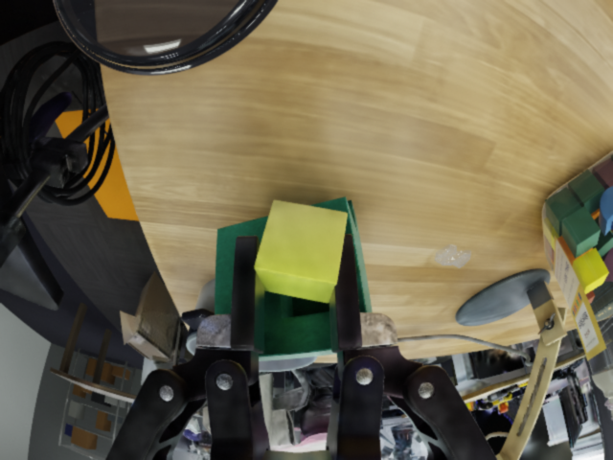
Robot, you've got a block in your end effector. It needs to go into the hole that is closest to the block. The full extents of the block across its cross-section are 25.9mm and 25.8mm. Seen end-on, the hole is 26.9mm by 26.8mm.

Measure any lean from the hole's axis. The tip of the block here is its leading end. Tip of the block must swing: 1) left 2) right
2

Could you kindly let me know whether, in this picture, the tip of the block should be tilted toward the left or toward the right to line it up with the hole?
The tip should be tilted toward the right.

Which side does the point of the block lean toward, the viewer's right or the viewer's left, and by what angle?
The viewer's left, 18°

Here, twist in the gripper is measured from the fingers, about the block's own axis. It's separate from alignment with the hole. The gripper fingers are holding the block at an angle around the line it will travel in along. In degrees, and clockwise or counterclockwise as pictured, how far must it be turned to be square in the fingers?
12 degrees, counterclockwise

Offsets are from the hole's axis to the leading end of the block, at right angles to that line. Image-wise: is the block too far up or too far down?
Too far up

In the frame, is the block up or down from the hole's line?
It's up from the line in the frame.

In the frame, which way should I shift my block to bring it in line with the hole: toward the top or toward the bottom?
bottom

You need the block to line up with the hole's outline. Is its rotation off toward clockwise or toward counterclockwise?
It's off toward clockwise.

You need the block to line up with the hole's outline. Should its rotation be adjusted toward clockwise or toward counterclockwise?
It should be adjusted toward counterclockwise.

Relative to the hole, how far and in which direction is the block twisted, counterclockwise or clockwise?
It's twisted 17° clockwise.
